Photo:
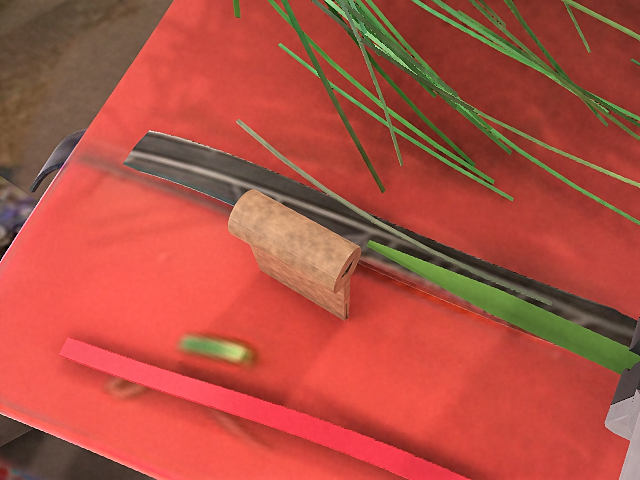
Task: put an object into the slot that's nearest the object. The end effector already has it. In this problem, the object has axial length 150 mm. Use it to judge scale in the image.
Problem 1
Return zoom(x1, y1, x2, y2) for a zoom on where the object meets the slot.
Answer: zoom(300, 170, 440, 310)
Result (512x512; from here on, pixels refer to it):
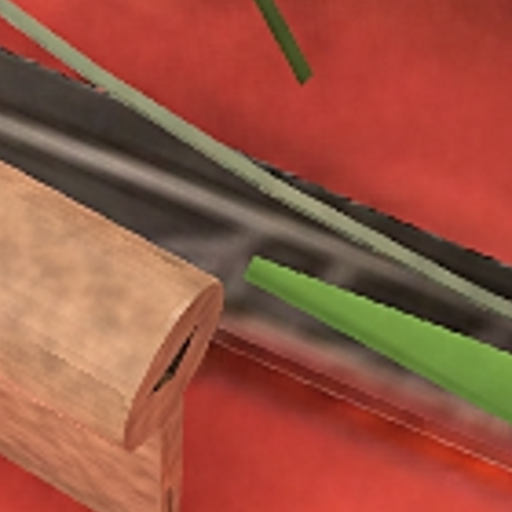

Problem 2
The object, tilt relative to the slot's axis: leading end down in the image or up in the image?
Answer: Down

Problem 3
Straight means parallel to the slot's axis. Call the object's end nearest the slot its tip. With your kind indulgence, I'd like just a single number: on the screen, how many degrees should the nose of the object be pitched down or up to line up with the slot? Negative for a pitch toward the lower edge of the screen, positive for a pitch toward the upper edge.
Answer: +4°
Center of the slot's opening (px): (174, 367)
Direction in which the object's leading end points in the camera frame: [-0.87, -0.41, 0.27]
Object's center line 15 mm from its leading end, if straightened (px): (419, 360)
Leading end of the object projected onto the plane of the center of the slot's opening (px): (237, 262)
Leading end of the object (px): (248, 268)
